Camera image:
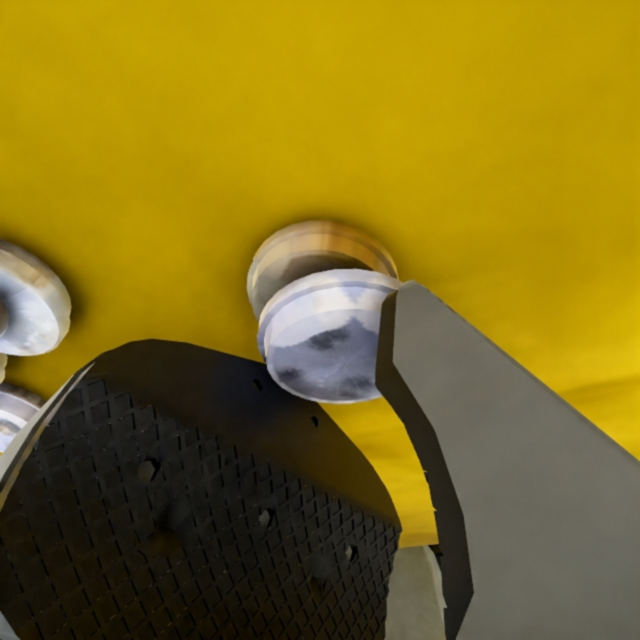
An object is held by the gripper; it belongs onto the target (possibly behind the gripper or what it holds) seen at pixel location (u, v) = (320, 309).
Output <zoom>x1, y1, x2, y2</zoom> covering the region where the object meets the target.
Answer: <zoom>230, 160, 550, 480</zoom>
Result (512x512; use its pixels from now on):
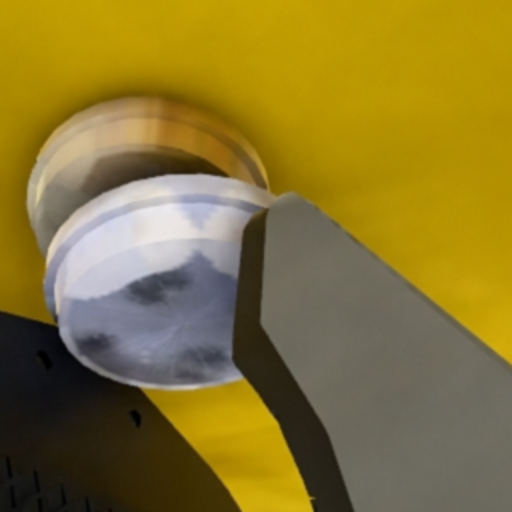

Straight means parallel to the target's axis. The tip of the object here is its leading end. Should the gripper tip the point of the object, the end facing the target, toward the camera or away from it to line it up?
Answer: Away from it

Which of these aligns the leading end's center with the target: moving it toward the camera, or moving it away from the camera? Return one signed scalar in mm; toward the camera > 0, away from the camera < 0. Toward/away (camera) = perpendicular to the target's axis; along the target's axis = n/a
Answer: -0.5

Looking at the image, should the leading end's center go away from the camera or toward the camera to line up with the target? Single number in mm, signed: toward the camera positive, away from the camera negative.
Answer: -0.5

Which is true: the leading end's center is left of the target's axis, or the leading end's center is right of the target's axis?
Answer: Right

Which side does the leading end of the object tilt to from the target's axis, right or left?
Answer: Left

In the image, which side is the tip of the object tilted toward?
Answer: Left
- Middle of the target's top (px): (144, 238)
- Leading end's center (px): (180, 270)
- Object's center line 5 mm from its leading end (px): (183, 311)
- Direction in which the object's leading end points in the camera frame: [-0.02, -0.75, 0.67]
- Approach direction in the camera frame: [0.08, -0.68, 0.73]
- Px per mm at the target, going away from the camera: 7.3
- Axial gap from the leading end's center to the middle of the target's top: 4.6 mm
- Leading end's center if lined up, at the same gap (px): (141, 269)
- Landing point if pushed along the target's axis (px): (182, 238)
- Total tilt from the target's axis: 8°
